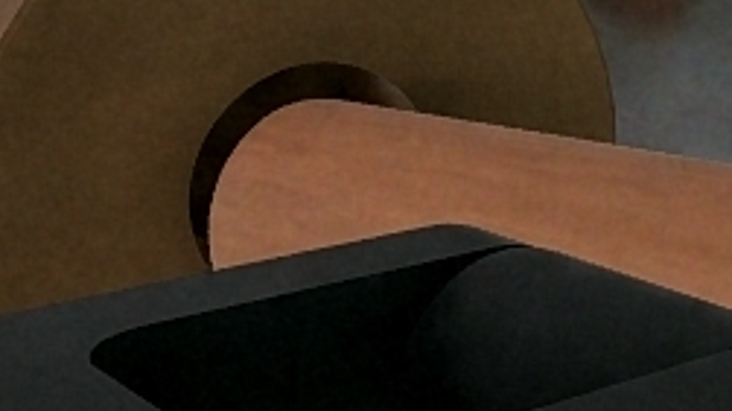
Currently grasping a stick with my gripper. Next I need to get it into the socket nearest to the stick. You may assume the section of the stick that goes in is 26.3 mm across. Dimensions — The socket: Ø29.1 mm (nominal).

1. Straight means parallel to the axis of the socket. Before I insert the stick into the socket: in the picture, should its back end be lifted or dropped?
Dropped
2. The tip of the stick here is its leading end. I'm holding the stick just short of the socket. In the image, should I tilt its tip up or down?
Up
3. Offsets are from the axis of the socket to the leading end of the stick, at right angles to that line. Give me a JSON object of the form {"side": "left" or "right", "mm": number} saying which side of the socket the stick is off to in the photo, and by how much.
{"side": "left", "mm": 2.9}
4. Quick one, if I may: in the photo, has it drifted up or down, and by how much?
Down, 1.6 mm
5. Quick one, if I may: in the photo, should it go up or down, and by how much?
Up, 1.6 mm
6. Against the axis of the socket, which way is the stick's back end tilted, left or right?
right
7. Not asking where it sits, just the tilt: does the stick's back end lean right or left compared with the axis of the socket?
right
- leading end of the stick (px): (300, 213)
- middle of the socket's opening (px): (316, 189)
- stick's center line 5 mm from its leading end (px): (326, 220)
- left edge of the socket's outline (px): (188, 205)
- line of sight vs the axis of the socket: 24°
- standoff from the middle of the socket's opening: 3.1 mm
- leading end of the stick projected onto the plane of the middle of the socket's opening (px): (291, 206)
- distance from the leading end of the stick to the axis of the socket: 3.3 mm
